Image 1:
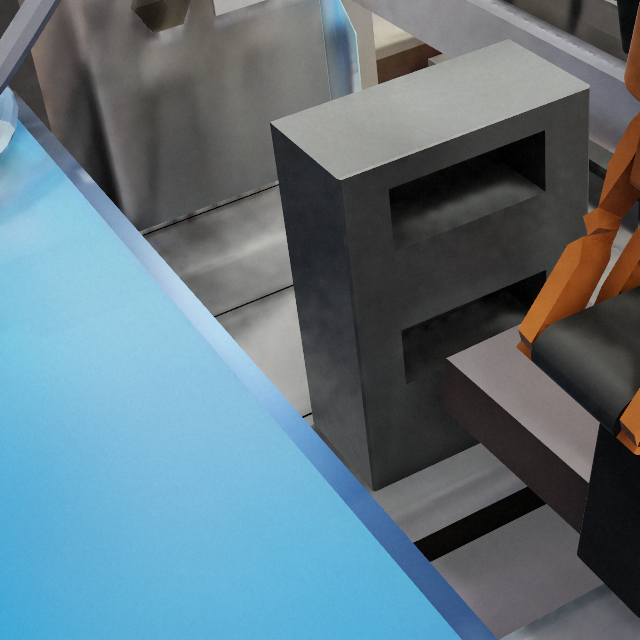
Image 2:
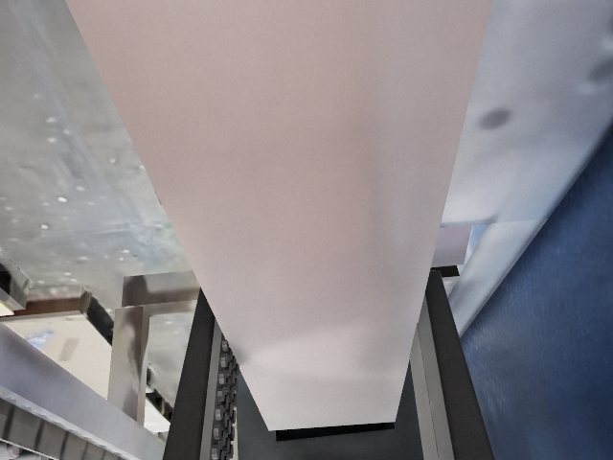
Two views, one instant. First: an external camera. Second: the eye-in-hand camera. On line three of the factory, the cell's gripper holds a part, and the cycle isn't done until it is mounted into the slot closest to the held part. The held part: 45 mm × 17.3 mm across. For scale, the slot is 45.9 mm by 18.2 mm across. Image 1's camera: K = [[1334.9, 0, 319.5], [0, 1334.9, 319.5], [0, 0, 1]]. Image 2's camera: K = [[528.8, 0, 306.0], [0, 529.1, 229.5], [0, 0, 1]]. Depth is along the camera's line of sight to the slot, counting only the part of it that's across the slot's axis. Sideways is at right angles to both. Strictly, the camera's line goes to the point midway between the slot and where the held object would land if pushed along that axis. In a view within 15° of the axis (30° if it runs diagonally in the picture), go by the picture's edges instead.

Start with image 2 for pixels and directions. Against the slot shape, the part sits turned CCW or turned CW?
CW

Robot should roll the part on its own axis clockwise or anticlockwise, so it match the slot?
anticlockwise

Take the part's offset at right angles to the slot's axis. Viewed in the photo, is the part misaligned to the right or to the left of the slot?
Left

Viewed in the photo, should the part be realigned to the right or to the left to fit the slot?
Right

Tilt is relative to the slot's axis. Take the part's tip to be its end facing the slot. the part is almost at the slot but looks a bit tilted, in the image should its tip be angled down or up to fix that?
its tip should be angled up.

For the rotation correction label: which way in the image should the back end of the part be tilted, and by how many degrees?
Right, 5°

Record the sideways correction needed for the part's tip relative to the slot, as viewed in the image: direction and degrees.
Left, 5°

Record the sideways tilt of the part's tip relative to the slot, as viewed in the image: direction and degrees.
Right, 5°
